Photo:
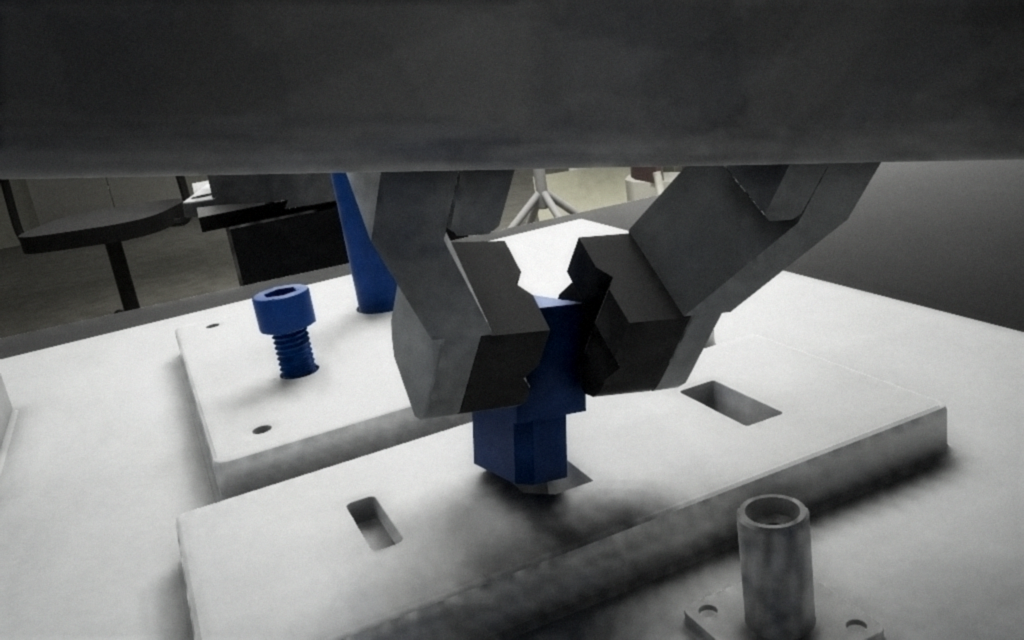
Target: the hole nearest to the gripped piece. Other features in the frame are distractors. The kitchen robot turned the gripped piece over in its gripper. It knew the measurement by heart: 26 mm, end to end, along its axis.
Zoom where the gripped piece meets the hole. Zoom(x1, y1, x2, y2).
zoom(440, 340, 660, 560)
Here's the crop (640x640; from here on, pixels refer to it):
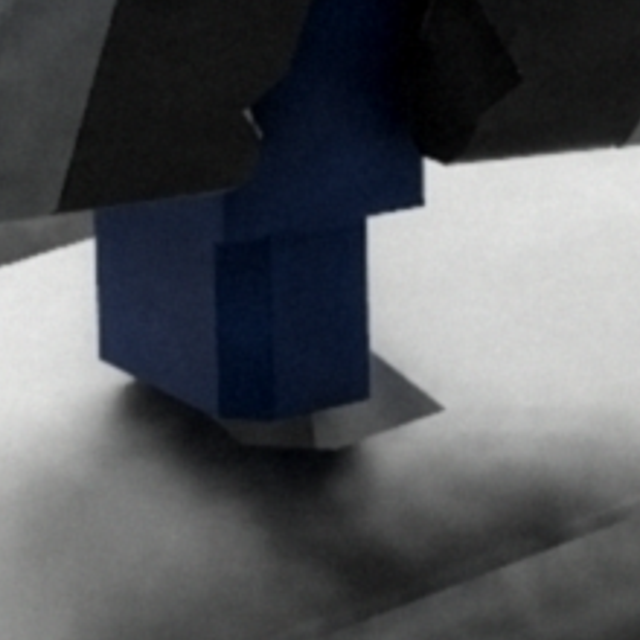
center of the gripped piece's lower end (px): [221, 374]
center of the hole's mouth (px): [282, 372]
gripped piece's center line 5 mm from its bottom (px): [218, 283]
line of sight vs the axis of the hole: 63°
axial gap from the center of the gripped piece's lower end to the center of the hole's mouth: 2 mm
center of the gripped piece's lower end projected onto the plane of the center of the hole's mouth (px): [227, 408]
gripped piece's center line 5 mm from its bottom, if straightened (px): [207, 289]

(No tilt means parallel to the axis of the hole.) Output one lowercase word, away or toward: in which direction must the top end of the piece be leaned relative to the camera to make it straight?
toward

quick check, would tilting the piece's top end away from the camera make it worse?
yes

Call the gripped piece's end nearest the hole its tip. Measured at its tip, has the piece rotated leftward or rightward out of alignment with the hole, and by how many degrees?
Leftward, 7°

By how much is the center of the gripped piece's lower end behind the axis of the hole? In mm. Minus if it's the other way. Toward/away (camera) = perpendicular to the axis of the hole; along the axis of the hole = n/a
-3
